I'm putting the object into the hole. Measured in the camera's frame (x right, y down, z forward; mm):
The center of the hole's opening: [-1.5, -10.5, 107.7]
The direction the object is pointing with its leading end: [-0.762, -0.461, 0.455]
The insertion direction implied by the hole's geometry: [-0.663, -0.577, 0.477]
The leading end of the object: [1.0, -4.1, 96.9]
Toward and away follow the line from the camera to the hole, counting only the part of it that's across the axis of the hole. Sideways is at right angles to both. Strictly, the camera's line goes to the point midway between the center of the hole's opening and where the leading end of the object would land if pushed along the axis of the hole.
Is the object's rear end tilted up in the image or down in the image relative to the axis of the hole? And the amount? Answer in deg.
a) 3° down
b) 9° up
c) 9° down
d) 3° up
b

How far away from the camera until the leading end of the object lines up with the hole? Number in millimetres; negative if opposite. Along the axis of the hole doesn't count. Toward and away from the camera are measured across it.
6.8

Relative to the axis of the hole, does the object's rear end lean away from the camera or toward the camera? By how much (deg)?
away, 2°
